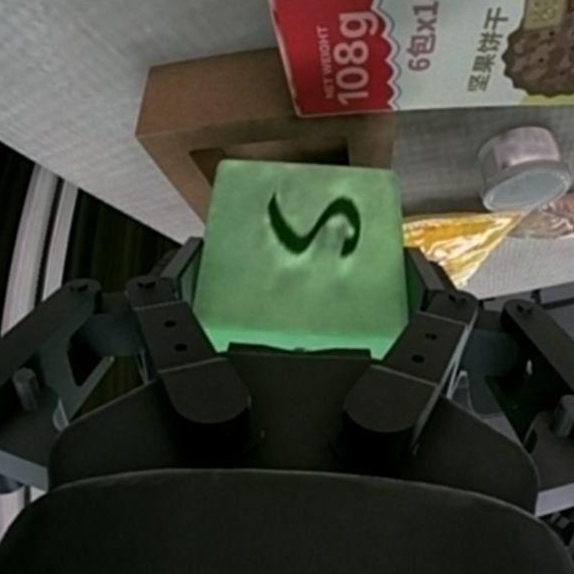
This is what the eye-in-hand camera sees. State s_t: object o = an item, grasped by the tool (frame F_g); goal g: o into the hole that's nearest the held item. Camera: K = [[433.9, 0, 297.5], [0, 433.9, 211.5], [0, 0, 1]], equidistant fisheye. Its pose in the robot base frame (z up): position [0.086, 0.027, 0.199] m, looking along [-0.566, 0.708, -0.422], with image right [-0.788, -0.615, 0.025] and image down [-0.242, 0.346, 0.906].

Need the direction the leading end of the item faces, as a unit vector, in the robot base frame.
[-0.16, 0.09, -0.98]
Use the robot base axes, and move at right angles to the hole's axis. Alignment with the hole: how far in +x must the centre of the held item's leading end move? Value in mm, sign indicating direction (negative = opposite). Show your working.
Move right ≈ -12.5 mm, along [-0.79, -0.61, 0.00]
Move away from the camera ≈ 14.5 mm, along [-0.61, 0.79, 0.00]
x: -12.5 × -0.79 + 14.5 × -0.61 = 1.0 mm
So: 1.0
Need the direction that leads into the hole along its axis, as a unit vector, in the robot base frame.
[0.00, 0.00, -1.00]
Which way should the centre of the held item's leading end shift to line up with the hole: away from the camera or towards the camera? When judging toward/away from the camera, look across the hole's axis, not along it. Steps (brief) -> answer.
Leading end at (306, 212), hole at (279, 180)
Gap along the axis ≈ 24.8 mm
Pushed straight in, it lands at (304, 164)
Its miss has a component of 14.7 px towards the camera
Scale that way ≈ 1.02 px/mm
Offset = 14.7 / 1.02 = 14.4 mm
So: Away
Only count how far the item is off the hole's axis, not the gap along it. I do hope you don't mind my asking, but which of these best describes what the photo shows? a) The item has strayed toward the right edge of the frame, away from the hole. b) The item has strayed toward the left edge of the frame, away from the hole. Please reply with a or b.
a
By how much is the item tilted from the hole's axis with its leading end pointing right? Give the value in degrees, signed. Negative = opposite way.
4
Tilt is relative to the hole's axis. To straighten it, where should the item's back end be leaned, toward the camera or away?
It should be leaned away from the camera.
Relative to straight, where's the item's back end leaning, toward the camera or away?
It's leaning toward the camera.
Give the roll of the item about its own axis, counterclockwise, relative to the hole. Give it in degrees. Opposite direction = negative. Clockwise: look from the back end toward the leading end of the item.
-9
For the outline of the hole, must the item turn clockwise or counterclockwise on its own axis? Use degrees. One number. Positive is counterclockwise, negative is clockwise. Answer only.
9
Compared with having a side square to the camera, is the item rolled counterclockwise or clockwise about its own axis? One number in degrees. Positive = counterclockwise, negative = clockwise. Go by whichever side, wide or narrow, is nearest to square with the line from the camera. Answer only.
-1
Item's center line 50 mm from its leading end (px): (301, 316)
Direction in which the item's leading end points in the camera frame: [0.05, -0.82, 0.57]
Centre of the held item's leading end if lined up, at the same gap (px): (279, 225)
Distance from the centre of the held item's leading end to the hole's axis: 19.1 mm
